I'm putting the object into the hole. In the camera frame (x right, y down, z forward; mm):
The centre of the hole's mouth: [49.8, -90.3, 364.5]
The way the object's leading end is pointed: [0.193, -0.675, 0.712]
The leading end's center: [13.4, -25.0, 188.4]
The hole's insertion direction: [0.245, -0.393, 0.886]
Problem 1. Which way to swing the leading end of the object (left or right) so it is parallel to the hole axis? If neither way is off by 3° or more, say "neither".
neither
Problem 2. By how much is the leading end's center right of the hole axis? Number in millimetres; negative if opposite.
+10.6
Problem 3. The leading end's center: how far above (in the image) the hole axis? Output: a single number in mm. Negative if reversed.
+11.7
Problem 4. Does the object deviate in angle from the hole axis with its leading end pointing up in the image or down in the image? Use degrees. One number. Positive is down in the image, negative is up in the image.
-19.2
